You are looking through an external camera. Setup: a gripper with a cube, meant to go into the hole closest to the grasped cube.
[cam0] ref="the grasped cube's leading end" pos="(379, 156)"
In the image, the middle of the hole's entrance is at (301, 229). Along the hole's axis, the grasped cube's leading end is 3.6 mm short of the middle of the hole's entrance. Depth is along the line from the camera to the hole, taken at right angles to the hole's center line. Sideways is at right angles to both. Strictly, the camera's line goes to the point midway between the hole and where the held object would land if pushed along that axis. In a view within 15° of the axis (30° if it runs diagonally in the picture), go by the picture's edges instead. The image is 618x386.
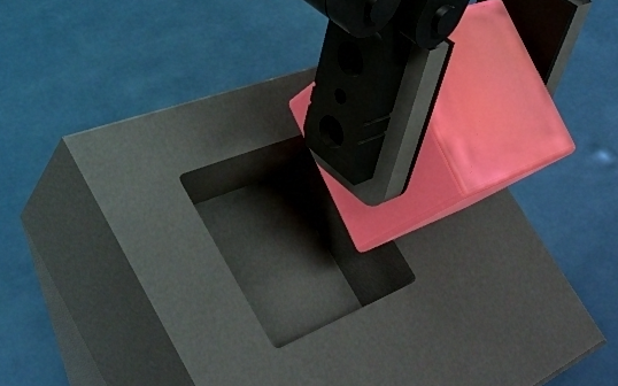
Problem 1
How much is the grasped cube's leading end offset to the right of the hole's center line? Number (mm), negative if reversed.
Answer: 0.8

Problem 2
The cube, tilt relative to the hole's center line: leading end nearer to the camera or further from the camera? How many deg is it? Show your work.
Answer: If it were straight, the cube would be seen about 44° from end-on
It's seen about 43° from end-on
Its tail end leans 44 - 43 = 1° nearer to the camera, so its leading end points further from the camera
=> 1° further

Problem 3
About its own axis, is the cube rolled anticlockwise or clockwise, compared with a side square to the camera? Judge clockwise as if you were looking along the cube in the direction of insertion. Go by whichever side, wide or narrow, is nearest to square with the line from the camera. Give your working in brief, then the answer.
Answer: Across its leading end, its midline runs from (345, 84) to (415, 229)
Square to the camera, that would run from (336, 88) to (423, 225)
So it's rolled about 9° clockwise
=> Clockwise

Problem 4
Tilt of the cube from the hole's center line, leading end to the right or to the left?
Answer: Left

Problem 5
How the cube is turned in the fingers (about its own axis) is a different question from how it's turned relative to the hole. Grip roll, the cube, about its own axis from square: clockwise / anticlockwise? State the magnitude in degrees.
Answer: 1° clockwise

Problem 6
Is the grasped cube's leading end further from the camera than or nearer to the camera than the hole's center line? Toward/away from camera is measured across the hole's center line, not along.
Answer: Further

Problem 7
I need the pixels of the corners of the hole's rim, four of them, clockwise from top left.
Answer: (176, 175), (324, 126), (417, 280), (275, 350)

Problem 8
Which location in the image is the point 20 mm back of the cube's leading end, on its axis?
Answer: (435, 121)

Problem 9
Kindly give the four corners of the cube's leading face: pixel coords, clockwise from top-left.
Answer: (285, 102), (400, 68), (467, 206), (357, 255)

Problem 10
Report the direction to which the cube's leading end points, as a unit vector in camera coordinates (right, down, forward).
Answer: [-0.54, 0.36, 0.76]

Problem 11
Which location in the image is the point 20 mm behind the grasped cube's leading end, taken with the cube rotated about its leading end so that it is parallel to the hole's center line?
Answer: (427, 109)

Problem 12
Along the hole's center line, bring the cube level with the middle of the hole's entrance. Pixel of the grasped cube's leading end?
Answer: (371, 164)

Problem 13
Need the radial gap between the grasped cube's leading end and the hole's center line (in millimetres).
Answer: 27.4
